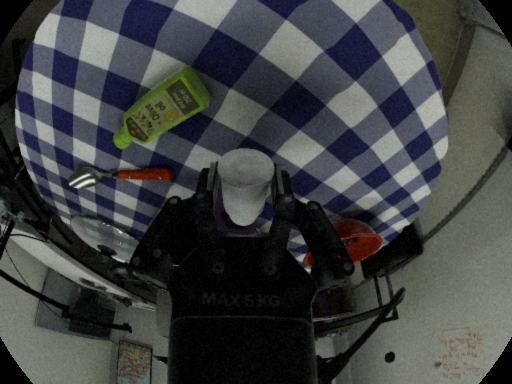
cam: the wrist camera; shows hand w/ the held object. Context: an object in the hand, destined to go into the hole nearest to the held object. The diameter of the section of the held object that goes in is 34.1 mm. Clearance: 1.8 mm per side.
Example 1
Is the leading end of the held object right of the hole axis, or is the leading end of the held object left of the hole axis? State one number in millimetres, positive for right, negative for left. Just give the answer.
7.7
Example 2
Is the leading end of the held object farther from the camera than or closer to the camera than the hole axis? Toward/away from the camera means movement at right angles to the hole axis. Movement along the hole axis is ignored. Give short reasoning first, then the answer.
Leading end at (243, 215), hole at (235, 216)
Gap along the axis ≈ 36.5 mm
Pushed straight in, it lands at (237, 231)
Its miss has a component of 13.9 px closer to the camera
Scale that way ≈ 0.68 px/mm
Offset = 13.9 / 0.68 = 20.4 mm
=> Closer
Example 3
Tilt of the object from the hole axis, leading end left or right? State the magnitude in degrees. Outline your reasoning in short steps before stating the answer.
Leading end at (243, 215)
50 mm back along its center line: (245, 182)
If it were straight, that would be at (254, 184)
The difference has a component of 9.1 px left
At about 1.15 px/mm, that's 9.1 / 1.15 = 7.9 mm
Its back end leans asin(7.9 / 50) = 9° that way, so its leading end points right
=> Right, 9°
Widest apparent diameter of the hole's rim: 30 px
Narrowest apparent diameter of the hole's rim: 25 px
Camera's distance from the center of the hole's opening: 25.7 cm
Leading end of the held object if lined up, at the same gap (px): (241, 198)
